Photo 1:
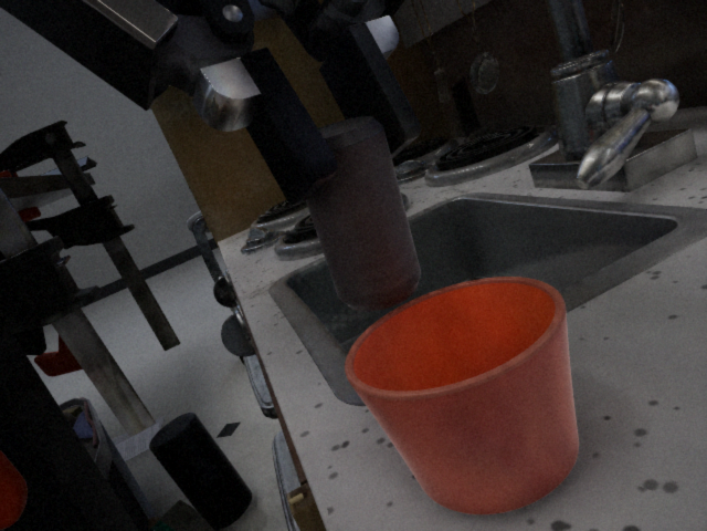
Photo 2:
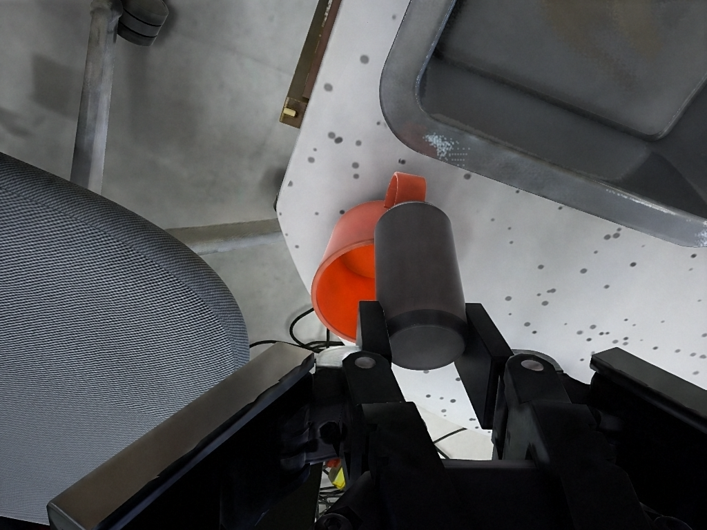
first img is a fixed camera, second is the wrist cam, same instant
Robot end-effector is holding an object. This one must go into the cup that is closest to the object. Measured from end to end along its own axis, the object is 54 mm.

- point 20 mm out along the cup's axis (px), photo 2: (383, 332)
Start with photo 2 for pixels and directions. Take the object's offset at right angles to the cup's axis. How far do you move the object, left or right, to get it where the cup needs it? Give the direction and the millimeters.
13.8 mm left
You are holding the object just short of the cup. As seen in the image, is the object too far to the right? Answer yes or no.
Yes
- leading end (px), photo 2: (412, 225)
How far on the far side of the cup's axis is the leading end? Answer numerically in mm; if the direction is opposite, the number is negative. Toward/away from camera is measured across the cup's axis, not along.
-36.1
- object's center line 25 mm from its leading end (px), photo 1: (360, 221)
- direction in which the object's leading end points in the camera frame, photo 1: [0.28, 0.88, 0.38]
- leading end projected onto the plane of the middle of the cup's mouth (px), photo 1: (385, 300)
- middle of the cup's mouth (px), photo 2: (381, 297)
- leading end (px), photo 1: (381, 292)
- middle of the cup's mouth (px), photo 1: (448, 327)
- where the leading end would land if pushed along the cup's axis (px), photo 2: (411, 221)
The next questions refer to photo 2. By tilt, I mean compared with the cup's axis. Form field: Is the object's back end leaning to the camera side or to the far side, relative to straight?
The back end leans 8.6° to the far side.
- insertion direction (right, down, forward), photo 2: [0.01, -0.61, 0.79]
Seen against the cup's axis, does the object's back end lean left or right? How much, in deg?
0.8° left
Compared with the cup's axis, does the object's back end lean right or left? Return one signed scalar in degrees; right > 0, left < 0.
-0.8
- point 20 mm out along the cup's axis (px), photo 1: (422, 258)
